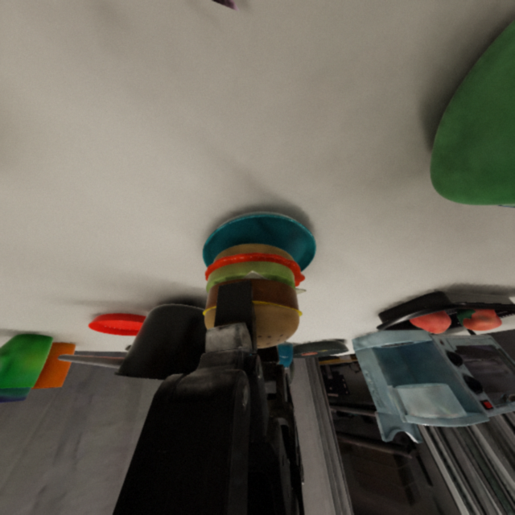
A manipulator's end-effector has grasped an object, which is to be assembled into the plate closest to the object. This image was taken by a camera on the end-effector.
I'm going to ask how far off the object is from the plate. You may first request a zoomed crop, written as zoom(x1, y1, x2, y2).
zoom(140, 160, 350, 370)
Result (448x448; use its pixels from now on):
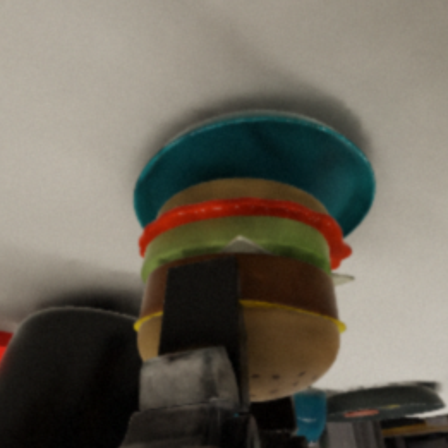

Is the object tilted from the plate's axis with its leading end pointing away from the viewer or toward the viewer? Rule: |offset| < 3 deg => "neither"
Toward

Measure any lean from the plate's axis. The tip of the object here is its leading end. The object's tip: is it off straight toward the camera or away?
Toward, by 5°.

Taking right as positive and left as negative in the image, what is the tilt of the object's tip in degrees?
5°

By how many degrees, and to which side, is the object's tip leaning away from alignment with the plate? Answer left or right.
5 degrees, right

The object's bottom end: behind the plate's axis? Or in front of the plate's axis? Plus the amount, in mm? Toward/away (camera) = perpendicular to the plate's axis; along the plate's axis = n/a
1.0 mm behind
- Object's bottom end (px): (246, 226)
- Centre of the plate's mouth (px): (256, 214)
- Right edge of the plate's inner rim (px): (369, 204)
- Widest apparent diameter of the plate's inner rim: 235 px
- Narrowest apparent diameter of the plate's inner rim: 144 px
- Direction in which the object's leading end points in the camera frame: [0.02, -0.84, 0.54]
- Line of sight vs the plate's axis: 53 deg
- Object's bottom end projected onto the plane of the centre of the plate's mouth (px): (245, 216)
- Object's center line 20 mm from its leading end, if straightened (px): (249, 270)
